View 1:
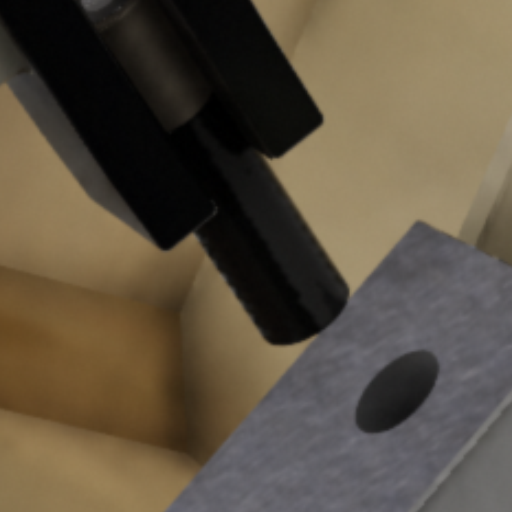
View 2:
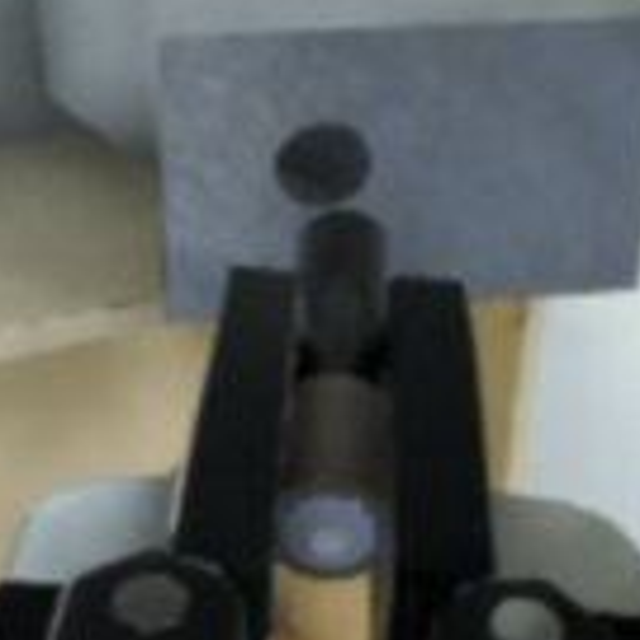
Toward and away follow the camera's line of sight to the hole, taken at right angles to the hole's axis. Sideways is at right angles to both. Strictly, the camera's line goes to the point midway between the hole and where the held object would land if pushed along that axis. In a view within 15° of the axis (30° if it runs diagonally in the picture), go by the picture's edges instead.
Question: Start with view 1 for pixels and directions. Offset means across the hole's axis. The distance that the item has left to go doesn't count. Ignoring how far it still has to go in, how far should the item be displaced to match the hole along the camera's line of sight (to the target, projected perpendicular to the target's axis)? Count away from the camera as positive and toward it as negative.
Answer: -3.2 mm
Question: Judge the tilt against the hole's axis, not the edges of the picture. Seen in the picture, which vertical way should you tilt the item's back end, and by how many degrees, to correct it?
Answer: Down, 10°
